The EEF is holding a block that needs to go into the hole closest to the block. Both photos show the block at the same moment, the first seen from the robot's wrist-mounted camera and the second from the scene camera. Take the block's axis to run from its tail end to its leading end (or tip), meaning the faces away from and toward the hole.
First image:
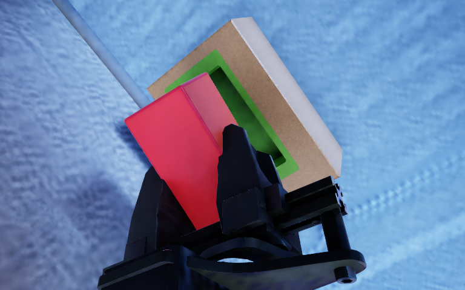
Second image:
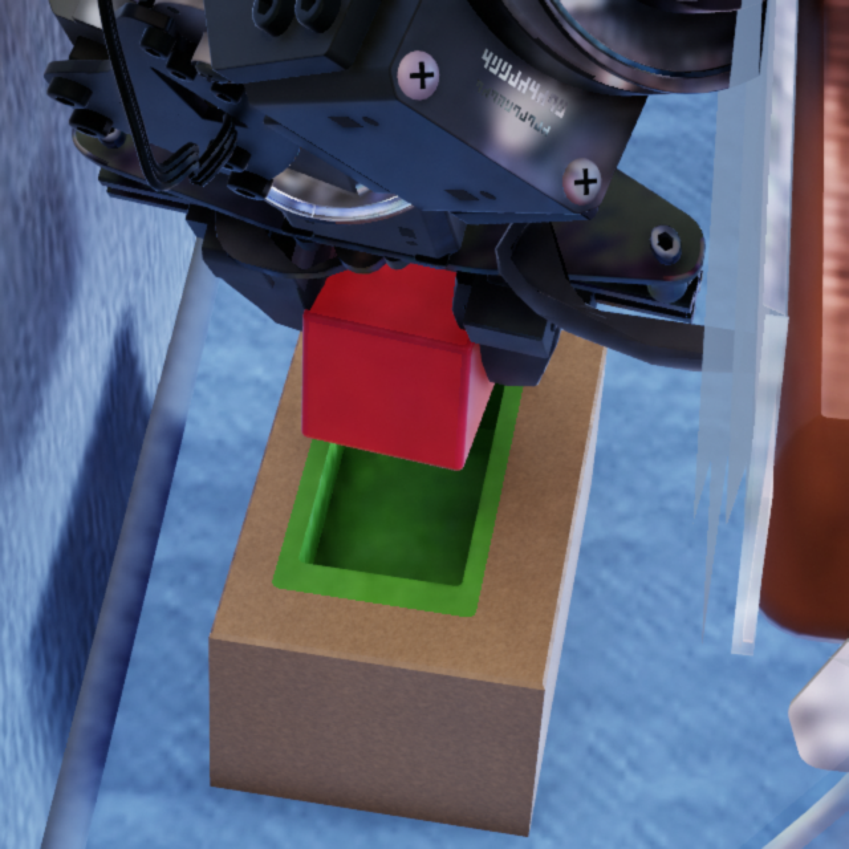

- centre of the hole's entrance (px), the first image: (230, 128)
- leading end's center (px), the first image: (215, 144)
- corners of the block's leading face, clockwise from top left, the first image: (155, 102), (207, 70), (275, 186), (222, 208)
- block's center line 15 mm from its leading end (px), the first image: (204, 155)
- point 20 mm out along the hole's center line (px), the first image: (219, 140)
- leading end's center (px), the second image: (425, 344)
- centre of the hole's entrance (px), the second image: (407, 460)
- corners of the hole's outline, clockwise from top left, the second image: (357, 344), (509, 366), (461, 587), (297, 562)
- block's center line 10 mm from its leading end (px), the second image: (427, 304)
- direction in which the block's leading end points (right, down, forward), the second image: [-0.04, 0.71, 0.71]
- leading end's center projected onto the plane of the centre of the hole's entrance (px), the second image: (418, 460)
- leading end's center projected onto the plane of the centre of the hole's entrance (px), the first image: (233, 126)
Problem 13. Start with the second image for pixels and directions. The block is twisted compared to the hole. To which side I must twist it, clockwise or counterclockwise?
Counterclockwise
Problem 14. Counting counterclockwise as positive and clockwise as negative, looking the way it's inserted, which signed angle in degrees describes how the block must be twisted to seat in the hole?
6°
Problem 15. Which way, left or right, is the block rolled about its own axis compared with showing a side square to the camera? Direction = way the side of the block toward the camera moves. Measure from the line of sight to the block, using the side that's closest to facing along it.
left
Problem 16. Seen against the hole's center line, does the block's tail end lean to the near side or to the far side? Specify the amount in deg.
1° to the near side
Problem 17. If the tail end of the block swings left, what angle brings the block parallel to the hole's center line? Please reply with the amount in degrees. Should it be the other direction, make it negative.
0
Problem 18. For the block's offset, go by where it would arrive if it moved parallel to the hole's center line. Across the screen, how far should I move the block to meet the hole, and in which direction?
2.1 mm to the left
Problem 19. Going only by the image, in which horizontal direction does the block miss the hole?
Rightward
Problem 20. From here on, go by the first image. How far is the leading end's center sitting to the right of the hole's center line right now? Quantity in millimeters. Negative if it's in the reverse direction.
1.3
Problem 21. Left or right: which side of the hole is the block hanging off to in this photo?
right
